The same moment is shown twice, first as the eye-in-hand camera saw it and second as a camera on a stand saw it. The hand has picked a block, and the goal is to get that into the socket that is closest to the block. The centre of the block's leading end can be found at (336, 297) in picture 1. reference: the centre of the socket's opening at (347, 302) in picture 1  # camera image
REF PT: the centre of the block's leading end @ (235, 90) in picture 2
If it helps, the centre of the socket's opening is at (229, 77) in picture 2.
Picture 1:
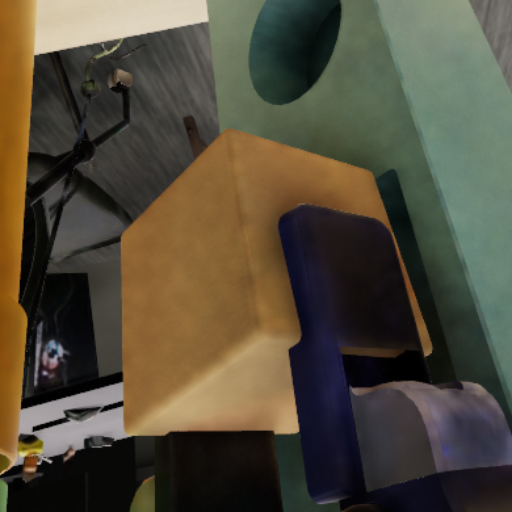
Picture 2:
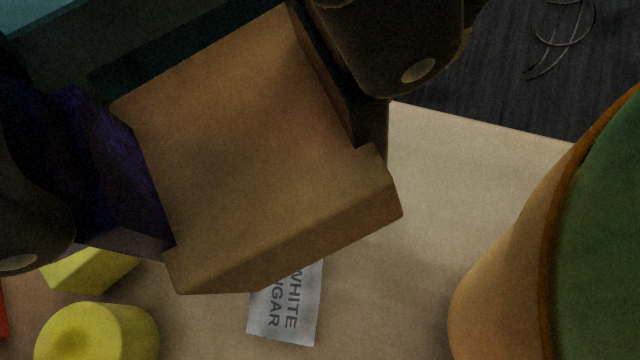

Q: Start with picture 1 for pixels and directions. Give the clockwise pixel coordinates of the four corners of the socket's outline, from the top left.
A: (271, 245), (394, 166), (459, 385), (300, 441)
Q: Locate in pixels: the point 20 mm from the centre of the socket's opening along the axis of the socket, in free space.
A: (268, 296)
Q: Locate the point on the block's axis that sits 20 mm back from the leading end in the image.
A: (255, 285)
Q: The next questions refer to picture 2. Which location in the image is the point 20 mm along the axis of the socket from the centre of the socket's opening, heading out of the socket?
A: (268, 156)
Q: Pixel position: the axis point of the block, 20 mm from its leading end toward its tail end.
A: (274, 172)
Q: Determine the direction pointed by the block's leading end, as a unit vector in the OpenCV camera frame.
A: [-0.43, -0.86, 0.29]
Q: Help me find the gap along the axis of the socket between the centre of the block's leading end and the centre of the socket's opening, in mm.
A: 3.0
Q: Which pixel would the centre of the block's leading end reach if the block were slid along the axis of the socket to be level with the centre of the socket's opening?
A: (230, 79)
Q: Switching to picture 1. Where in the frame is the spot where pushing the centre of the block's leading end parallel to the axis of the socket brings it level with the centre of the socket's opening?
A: (347, 298)
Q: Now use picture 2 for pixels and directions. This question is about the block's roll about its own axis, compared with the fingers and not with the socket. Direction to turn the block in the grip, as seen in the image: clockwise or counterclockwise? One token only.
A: clockwise
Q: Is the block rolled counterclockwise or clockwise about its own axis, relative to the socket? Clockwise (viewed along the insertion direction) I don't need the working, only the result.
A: Counterclockwise
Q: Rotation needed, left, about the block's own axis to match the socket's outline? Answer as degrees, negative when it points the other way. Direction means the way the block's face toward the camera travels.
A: -7
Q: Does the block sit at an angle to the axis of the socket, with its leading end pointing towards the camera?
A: Yes
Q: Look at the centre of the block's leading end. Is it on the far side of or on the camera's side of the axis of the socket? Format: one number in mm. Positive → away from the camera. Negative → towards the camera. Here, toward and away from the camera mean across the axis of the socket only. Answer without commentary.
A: 0.7
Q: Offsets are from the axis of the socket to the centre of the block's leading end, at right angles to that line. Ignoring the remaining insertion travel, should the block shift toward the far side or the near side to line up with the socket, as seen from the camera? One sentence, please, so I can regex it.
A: It should shift toward the near side.
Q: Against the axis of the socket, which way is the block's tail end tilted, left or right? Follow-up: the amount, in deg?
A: 1° left
